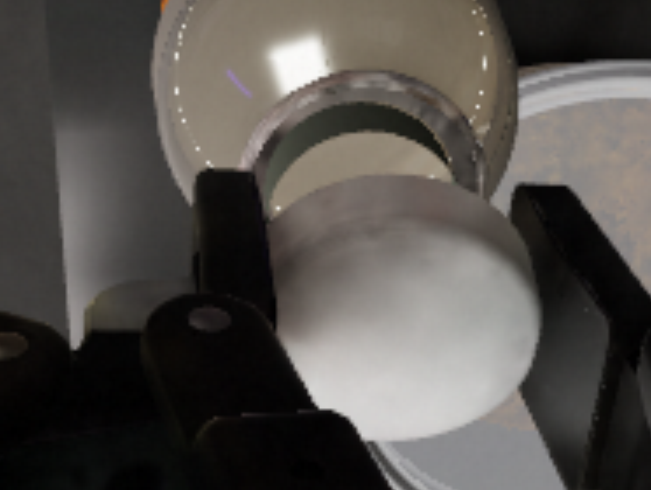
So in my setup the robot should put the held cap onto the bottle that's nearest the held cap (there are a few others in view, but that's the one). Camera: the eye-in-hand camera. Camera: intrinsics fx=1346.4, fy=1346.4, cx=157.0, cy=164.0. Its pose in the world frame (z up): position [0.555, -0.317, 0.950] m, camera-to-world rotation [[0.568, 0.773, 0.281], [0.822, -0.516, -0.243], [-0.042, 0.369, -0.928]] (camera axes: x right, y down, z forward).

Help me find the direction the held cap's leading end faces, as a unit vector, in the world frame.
[-0.21, 0.16, -0.96]
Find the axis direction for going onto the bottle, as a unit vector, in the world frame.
[0.00, 0.00, -1.00]
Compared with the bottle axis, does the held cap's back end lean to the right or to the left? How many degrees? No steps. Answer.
5° left
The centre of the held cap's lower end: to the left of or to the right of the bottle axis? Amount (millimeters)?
0 mm
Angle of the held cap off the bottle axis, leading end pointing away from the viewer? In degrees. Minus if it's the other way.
-15
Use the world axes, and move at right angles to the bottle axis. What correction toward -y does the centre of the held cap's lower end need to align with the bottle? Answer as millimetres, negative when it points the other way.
-1
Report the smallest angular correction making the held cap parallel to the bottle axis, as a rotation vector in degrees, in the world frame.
[-10, -12, 0]
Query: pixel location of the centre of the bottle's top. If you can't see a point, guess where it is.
[366, 202]
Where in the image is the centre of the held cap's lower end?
[385, 288]
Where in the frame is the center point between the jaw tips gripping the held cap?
[373, 242]
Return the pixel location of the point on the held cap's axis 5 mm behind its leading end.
[388, 317]
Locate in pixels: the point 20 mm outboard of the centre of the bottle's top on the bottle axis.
[382, 266]
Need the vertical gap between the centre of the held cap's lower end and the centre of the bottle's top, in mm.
24
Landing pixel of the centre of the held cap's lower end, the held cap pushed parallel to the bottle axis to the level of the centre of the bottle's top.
[364, 208]
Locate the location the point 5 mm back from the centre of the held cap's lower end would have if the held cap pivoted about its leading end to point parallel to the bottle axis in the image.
[389, 307]
